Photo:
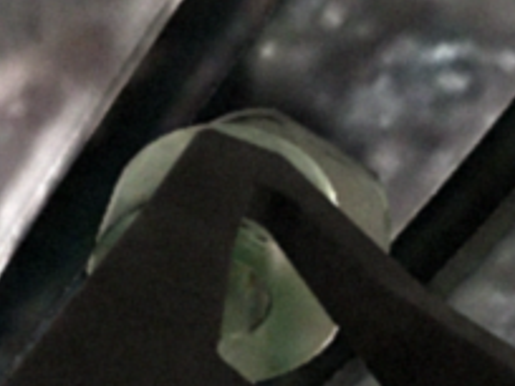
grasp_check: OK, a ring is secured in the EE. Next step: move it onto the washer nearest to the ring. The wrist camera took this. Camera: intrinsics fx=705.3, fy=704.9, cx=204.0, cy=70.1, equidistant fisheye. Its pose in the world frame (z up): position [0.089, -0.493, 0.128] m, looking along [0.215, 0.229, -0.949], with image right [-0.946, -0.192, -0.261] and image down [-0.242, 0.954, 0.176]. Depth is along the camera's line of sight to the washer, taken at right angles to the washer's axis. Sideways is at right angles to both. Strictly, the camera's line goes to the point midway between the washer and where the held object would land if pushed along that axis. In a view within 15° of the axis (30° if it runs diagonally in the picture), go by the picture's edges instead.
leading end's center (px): [224, 223]
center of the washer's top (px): [267, 234]
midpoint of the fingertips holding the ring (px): [186, 248]
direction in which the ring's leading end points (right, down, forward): [0.09, -0.40, 0.91]
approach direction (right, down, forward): [0.26, -0.18, 0.95]
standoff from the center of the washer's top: 8.5 mm
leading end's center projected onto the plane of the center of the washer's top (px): [235, 206]
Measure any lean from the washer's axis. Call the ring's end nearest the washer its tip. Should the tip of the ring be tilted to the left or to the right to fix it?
The tip should be tilted to the right.
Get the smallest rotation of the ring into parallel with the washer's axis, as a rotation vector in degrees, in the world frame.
[11, 12, 0]
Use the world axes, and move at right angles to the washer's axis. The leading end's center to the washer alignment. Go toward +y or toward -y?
+y
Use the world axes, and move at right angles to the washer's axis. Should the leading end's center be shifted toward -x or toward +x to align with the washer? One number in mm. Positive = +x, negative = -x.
-7.1
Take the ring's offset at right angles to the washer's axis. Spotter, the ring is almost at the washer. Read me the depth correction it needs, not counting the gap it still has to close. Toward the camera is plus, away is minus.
-2.0 mm
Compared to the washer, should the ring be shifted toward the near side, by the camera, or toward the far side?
Toward the far side, 2.0 mm.
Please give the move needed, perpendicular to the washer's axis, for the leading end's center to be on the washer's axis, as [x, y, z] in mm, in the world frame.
[-7.1, 3.8, 0.0]
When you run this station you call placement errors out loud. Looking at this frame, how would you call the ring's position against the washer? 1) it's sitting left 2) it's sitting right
1
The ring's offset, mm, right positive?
-7.8 mm
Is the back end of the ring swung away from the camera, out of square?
Yes
